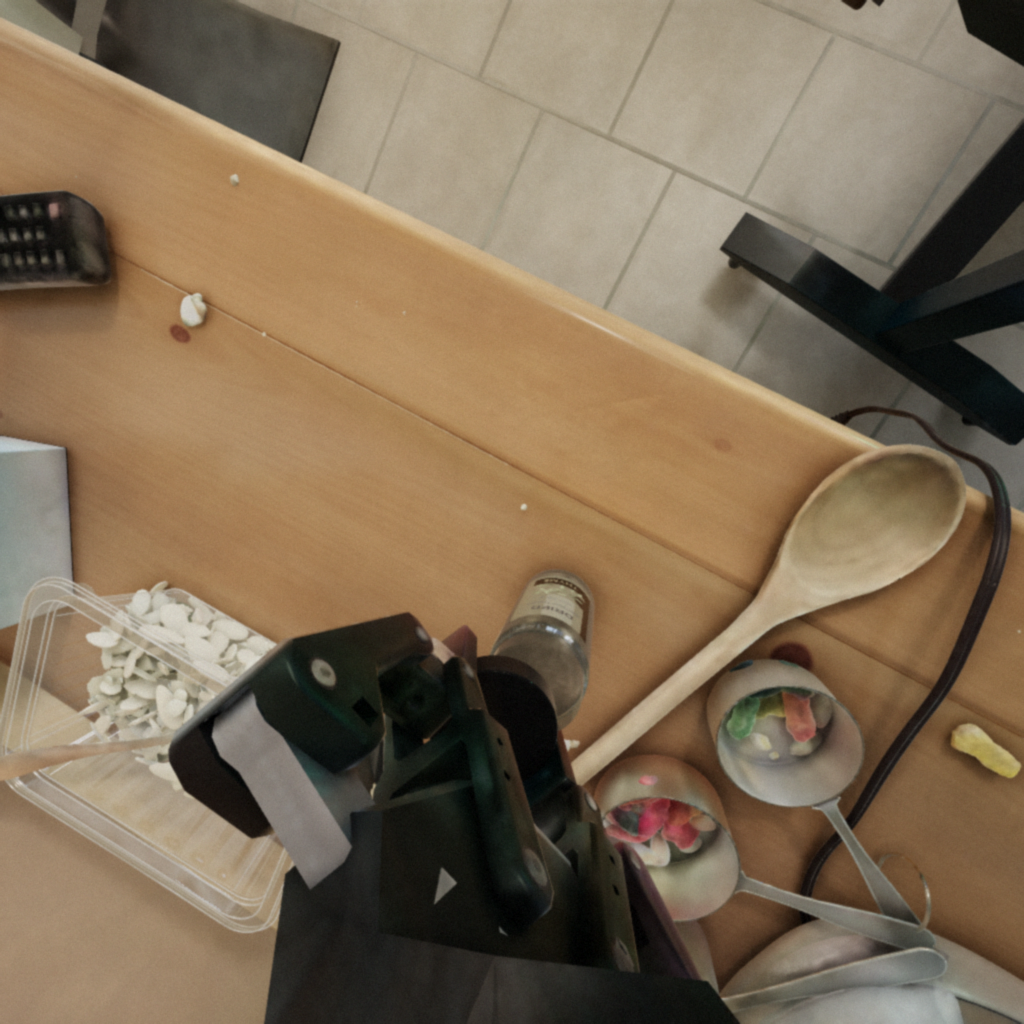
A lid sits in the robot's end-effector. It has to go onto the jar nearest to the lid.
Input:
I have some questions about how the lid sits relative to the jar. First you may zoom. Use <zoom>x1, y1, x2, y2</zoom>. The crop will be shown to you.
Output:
<zoom>390, 570, 670, 850</zoom>
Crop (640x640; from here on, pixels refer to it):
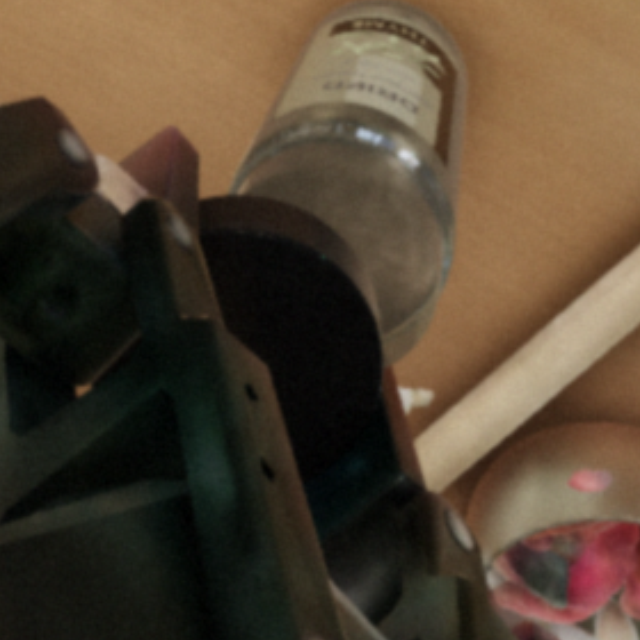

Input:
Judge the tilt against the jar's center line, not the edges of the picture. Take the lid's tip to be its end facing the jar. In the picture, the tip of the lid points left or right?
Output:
left

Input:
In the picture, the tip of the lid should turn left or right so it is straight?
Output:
right

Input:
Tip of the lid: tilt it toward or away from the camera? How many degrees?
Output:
Toward, 4°

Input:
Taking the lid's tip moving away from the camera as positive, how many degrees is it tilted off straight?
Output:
4°

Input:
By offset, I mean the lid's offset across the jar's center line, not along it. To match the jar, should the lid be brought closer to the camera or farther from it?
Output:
Closer

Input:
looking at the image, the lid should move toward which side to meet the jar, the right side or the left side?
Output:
the right side

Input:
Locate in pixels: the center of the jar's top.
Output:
[324, 274]

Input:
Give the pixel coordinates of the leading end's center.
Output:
[238, 324]

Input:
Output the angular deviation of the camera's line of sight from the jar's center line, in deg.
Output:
32°

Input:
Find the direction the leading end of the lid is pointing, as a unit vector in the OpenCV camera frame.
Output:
[0.00, -0.16, 0.99]

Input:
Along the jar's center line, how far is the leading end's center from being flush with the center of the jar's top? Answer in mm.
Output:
5.8 mm

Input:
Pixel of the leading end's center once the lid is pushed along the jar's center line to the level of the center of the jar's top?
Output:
[247, 303]

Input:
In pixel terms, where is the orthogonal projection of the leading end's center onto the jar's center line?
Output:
[318, 295]
